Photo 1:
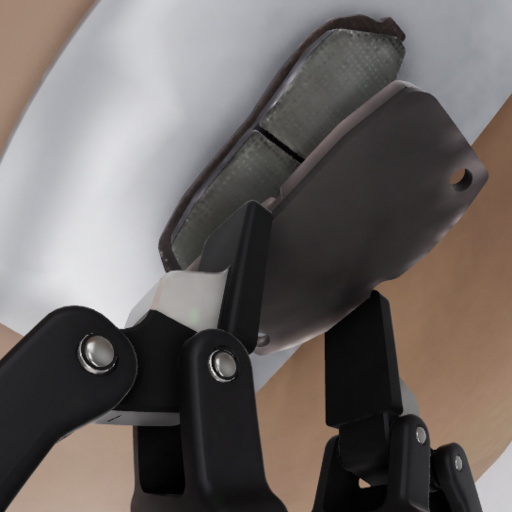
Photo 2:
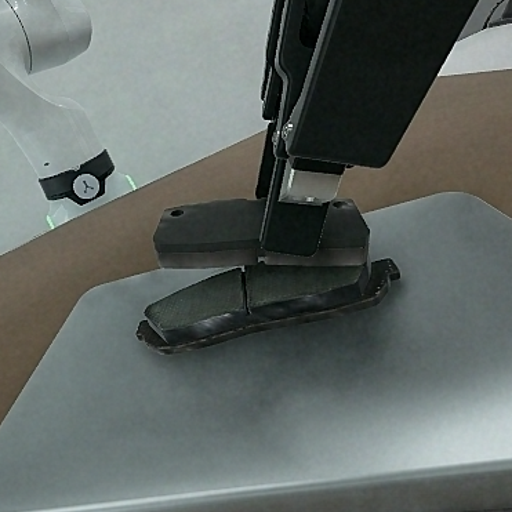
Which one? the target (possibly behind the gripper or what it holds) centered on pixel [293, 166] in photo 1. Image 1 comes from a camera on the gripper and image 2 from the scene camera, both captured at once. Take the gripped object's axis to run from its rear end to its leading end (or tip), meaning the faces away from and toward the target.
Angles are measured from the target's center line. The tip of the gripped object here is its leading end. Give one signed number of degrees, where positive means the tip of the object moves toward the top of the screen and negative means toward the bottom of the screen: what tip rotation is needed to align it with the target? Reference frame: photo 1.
-8
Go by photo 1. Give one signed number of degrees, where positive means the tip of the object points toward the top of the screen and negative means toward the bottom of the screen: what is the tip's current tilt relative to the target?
8
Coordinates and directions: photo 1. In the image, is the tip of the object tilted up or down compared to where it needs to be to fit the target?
up
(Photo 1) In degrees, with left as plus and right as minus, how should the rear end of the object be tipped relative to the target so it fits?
-11°
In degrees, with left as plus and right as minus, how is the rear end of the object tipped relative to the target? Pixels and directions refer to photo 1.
+11°
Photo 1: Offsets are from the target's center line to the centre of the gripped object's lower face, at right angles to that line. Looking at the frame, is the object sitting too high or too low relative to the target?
Too low
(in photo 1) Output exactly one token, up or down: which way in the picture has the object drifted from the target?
down
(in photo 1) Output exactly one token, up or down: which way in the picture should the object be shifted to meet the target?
up
